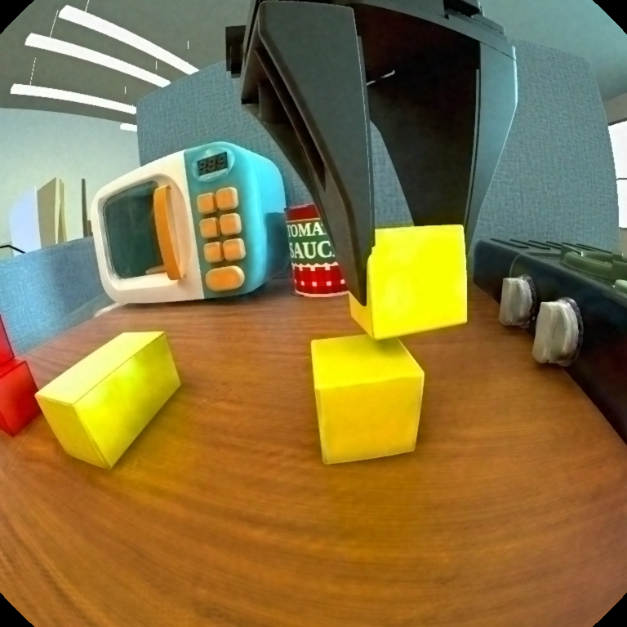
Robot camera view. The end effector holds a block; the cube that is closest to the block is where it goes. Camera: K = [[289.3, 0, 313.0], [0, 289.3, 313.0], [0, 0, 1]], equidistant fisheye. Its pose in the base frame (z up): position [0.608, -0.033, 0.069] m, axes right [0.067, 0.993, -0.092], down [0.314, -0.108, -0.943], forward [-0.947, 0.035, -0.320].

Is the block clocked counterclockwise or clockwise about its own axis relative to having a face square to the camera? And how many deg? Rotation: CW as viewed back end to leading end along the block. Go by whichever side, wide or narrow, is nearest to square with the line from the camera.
counterclockwise, 23 degrees
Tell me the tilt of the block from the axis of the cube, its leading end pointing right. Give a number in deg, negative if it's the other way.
3
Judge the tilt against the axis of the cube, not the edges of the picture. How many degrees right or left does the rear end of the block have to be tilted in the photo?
3° right.
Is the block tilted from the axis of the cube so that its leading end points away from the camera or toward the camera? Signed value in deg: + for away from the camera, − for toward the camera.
-5
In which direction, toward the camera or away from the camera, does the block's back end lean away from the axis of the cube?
away
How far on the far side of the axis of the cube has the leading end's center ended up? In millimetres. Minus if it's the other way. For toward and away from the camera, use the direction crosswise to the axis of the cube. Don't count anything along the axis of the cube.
13.7
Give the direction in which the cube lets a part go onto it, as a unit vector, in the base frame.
[0.00, 0.00, -1.00]
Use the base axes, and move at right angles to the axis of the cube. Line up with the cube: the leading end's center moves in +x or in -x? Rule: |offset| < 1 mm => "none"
+x
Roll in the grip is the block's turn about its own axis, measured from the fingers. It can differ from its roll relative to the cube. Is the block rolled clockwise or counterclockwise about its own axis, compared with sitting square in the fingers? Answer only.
clockwise
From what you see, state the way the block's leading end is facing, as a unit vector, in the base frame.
[0.10, 0.03, -0.99]
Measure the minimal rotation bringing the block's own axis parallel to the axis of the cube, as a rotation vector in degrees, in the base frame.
[-2, 6, 0]
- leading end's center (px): [404, 320]
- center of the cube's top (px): [361, 354]
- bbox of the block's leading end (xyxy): [349, 305, 468, 341]
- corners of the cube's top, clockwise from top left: [309, 339], [393, 329], [426, 372], [314, 387]
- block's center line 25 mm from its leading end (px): [399, 242]
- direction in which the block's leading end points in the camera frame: [0.13, 0.97, 0.23]
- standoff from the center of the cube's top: 5.3 mm
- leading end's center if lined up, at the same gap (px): [360, 337]
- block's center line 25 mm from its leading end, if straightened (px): [404, 242]
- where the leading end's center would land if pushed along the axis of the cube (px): [404, 335]
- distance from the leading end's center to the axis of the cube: 19.3 mm
